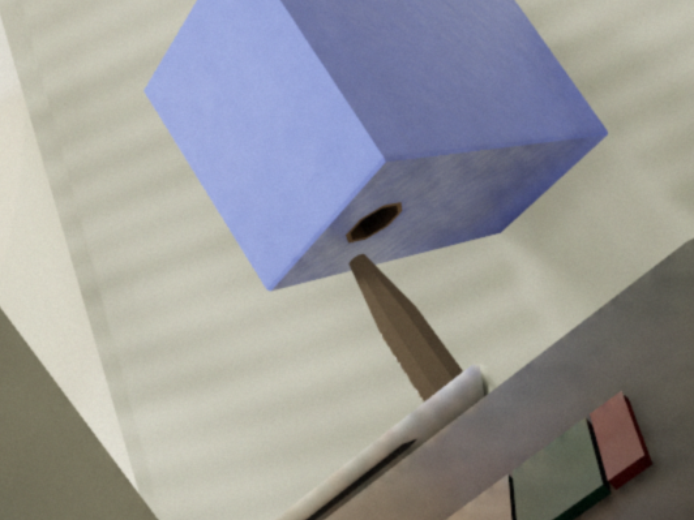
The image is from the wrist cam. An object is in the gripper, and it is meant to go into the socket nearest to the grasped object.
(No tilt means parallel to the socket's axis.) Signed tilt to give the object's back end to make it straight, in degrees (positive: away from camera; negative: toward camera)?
+5°

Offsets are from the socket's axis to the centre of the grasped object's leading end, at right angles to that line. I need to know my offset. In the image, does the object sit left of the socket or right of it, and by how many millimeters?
Left of it, 5.3 mm

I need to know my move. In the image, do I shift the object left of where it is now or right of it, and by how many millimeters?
Right of it, 5.3 mm

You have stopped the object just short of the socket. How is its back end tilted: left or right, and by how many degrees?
Right, 2°

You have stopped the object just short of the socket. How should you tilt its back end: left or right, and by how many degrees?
Left, 2°

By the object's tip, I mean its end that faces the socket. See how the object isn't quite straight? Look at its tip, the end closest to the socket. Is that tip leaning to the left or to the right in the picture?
Left
